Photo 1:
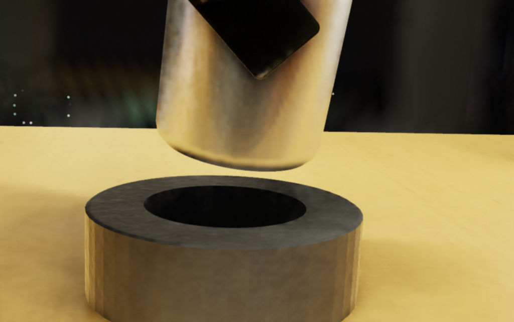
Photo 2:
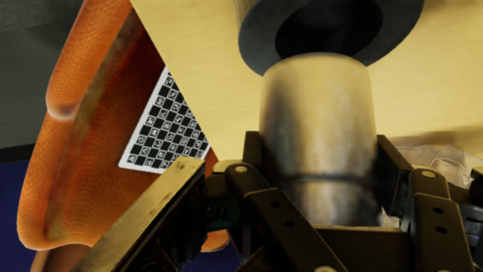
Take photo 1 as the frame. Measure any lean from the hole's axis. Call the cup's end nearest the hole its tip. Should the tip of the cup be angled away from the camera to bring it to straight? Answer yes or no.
no

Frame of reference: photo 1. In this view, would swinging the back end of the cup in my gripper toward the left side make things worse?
No

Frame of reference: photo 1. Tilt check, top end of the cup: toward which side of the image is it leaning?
Right

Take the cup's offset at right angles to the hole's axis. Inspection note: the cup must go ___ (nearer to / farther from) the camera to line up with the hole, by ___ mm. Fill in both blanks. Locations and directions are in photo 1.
Farther from, 11.3 mm

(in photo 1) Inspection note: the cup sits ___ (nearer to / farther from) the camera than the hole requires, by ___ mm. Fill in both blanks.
Nearer to, 11.3 mm

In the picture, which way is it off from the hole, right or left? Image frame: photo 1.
right

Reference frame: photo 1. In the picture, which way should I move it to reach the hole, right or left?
left

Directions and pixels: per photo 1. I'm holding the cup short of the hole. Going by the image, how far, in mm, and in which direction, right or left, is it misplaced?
2.8 mm, right
